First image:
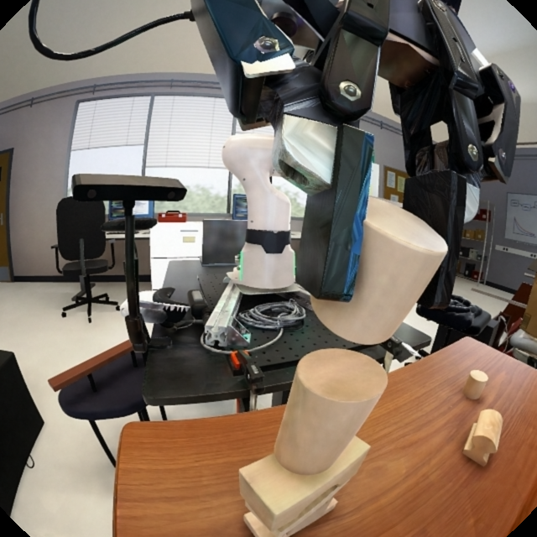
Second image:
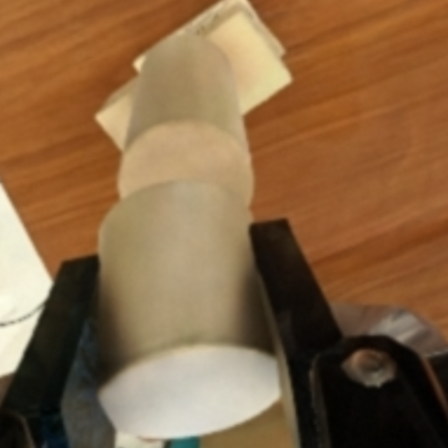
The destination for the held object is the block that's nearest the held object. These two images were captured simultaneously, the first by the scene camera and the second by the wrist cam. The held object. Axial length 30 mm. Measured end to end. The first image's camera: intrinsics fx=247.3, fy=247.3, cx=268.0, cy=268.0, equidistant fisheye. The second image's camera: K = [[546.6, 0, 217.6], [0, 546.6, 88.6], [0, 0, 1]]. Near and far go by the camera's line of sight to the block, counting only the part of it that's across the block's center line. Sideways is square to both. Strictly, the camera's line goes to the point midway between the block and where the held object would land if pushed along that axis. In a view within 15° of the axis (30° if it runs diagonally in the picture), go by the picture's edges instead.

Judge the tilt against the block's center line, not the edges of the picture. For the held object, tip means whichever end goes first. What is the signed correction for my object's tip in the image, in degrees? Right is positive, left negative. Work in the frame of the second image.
12.5°
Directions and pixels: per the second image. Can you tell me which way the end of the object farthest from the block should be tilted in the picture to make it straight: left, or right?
Left
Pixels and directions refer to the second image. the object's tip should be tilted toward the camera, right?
no
